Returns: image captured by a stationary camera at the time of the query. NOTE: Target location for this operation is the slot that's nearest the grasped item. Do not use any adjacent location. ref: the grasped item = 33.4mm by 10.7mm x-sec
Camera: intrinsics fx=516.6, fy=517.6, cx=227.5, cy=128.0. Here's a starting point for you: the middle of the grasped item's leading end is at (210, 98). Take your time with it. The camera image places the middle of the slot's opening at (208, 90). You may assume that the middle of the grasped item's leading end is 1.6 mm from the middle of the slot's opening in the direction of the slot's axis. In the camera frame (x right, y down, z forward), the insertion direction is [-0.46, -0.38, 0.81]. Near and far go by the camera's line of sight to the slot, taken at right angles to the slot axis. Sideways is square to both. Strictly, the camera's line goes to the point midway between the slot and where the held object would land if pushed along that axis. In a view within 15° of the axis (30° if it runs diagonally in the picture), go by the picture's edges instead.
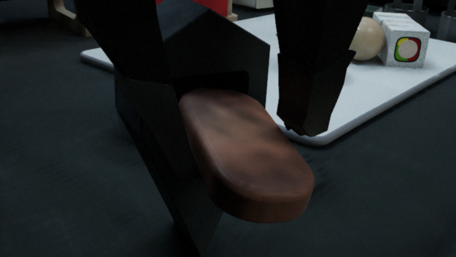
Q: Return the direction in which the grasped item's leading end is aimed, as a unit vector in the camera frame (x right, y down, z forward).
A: [-0.32, -0.52, 0.79]
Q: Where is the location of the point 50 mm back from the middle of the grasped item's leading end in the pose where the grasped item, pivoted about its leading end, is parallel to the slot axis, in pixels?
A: (279, 151)
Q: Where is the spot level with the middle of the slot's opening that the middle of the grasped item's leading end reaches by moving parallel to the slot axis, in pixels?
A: (208, 97)
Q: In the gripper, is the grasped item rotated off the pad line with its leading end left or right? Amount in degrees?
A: left, 0.2 degrees
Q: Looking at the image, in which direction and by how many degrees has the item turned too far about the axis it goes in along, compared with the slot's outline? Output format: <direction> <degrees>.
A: clockwise 6.8
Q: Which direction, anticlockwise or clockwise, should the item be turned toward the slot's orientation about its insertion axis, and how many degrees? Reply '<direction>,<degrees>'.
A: anticlockwise,6.8
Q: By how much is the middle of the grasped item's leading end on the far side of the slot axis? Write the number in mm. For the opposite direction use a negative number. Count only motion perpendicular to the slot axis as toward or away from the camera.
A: 2.0
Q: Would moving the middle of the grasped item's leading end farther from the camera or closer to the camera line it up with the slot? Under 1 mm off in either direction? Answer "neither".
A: closer
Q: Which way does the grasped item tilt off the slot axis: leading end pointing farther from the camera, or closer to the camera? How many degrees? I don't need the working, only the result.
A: farther, 0.5 degrees
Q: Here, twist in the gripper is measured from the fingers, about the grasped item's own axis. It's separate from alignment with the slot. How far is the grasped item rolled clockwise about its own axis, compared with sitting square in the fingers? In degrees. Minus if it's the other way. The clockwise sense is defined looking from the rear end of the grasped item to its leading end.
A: 16.4
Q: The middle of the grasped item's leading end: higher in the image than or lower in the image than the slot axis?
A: lower
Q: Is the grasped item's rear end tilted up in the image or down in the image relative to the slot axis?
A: down
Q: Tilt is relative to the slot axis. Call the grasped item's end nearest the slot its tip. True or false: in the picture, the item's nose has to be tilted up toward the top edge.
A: False
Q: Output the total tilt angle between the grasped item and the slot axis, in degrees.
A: 11.5 degrees
